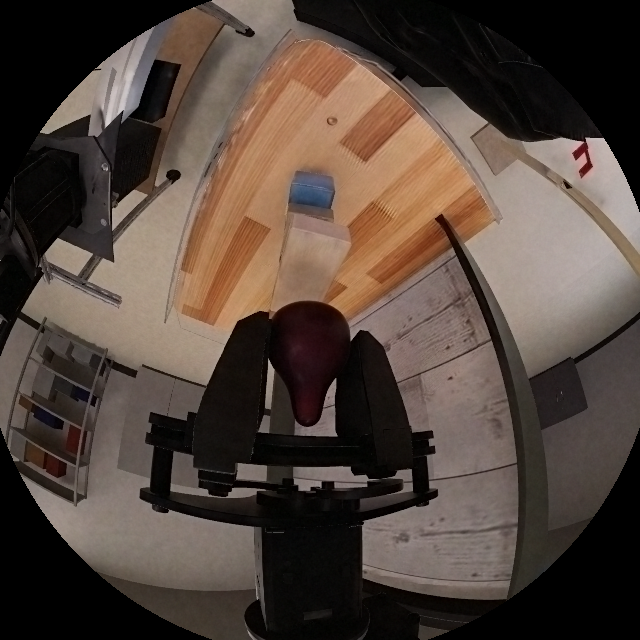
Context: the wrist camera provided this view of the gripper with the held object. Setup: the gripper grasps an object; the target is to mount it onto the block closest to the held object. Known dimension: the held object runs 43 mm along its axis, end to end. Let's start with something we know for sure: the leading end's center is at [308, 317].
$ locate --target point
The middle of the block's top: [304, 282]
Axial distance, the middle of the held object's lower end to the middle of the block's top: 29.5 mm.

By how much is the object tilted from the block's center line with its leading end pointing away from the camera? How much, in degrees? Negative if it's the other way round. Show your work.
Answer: If it were straight, the object would be seen about 54° from end-on
It's seen about 55° from end-on
Its rear end leans 55 - 54 = 1° away from the camera, so its leading end points towards the camera
=> -1
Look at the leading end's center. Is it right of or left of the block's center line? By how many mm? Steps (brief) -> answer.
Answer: Leading end at [308, 317], block at [304, 282]
Gap along the axis ≈ 29.5 mm
Pushed straight on, it lands at [311, 268]
Its miss has a component of 5.9 px right
Scale that way ≈ 1.97 px/mm
Offset = 5.9 / 1.97 = 3.0 mm
=> 3.0 mm right
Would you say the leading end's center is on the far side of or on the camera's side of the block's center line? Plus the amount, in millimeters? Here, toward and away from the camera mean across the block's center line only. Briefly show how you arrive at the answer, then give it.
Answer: Leading end at [308, 317], block at [304, 282]
Gap along the axis ≈ 29.5 mm
Pushed straight on, it lands at [311, 268]
Its miss has a component of 14.4 px towards the camera
Scale that way ≈ 1.41 px/mm
Offset = 14.4 / 1.41 = 10.2 mm
=> 10.2 mm to the camera's side
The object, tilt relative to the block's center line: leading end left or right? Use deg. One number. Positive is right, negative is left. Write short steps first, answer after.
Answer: Leading end at [308, 317]
30 mm back along its center line: [307, 388]
If it were straight, that would be at [306, 388]
The difference has a component of 1.4 px right
At about 2.89 px/mm, that's 1.4 / 2.89 = 0.5 mm
Its rear end leans asin(0.5 / 30) = 1° that way, so its leading end points left
=> -1
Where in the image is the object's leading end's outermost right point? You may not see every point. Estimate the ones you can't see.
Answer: [340, 319]
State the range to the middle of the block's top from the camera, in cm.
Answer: 12.2 cm
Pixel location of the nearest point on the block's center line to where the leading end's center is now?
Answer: [301, 330]
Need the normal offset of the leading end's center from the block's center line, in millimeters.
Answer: 10.7
